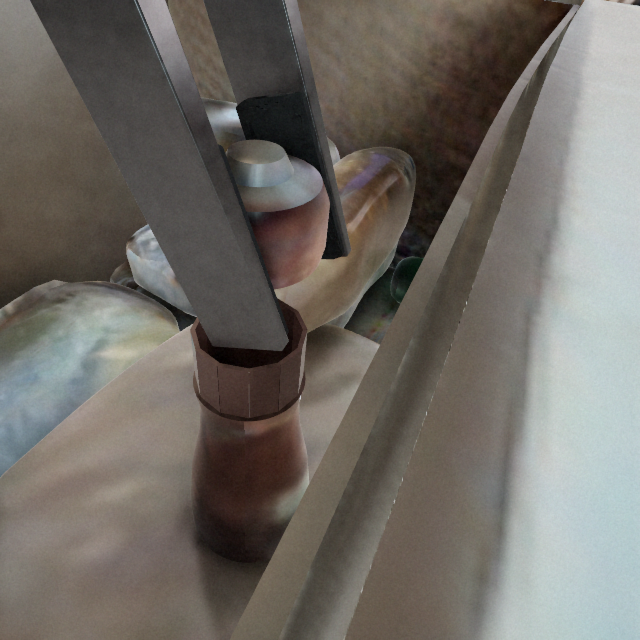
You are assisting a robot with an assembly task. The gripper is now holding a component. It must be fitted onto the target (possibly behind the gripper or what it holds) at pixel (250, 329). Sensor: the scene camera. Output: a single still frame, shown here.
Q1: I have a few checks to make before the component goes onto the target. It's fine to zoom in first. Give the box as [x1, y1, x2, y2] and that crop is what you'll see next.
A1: [80, 110, 420, 450]
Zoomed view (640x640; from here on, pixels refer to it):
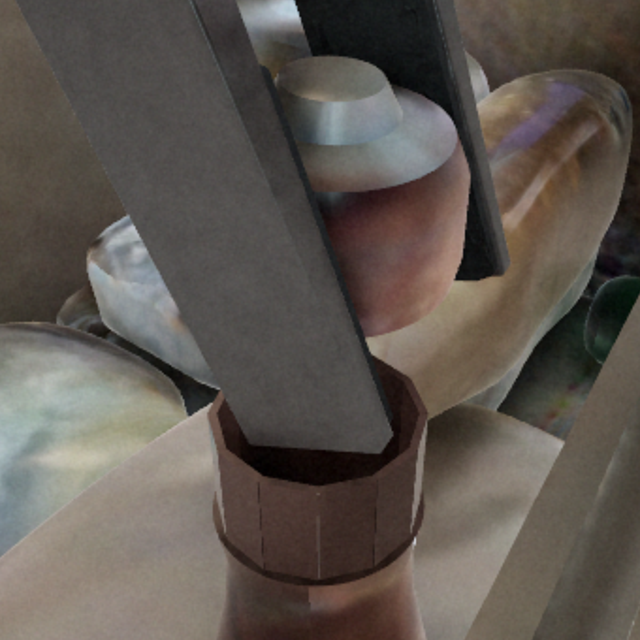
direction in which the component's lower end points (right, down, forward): [-0.08, 0.74, 0.67]
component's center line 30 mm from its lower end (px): (332, 81)
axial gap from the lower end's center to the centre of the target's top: 18.7 mm
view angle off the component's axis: 55.5°
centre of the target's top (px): (320, 412)

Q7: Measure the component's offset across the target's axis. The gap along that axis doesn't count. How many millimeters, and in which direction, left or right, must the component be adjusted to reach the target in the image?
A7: 2.2 mm, left

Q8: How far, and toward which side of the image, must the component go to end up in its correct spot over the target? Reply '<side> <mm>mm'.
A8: left 2.2mm
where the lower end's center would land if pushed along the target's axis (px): (333, 355)
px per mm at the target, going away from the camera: 4.2

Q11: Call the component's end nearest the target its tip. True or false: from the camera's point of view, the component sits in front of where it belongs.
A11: False

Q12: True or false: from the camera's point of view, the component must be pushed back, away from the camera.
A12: False

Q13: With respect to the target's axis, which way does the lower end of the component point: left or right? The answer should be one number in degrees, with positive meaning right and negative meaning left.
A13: 0.6

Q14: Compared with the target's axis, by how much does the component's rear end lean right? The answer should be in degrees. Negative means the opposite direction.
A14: -0.6

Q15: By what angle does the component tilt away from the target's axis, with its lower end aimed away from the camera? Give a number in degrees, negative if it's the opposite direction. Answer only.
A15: 1.3
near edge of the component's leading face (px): (334, 341)
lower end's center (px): (333, 263)
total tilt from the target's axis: 1.4°
